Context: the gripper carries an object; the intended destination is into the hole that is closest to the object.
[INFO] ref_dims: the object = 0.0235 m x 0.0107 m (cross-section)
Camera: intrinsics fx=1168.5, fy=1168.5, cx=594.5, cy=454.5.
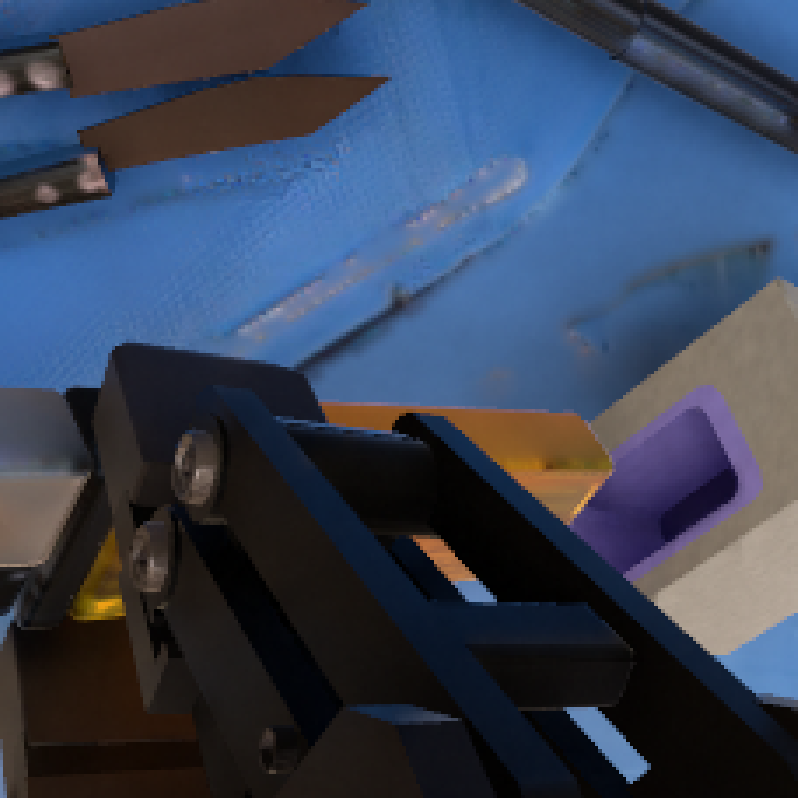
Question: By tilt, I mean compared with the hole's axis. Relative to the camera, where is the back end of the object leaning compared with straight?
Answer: Away from the camera
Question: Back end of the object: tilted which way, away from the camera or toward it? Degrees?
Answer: Away from the camera, 4°
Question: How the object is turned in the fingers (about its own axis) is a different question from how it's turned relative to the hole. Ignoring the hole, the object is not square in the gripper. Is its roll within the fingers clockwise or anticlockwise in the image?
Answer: Clockwise
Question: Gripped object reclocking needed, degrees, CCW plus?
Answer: +7°
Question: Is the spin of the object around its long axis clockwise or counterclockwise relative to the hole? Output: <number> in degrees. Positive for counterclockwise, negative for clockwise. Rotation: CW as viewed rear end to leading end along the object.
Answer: 9
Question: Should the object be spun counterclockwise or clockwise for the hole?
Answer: Clockwise
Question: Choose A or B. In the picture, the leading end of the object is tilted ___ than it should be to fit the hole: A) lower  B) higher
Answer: B
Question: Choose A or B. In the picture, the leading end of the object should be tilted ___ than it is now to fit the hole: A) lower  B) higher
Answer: A
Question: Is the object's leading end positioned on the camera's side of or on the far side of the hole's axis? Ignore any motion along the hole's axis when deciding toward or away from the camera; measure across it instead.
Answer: Far side
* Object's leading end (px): [556, 495]
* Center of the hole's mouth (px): [648, 496]
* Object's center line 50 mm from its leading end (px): [229, 506]
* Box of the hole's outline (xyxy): [562, 399, 745, 590]
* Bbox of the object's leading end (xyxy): [495, 409, 623, 578]
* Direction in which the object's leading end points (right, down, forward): [0.66, 0.00, 0.75]
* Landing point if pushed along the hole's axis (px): [635, 510]
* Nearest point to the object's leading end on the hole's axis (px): [570, 480]
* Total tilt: 9 degrees
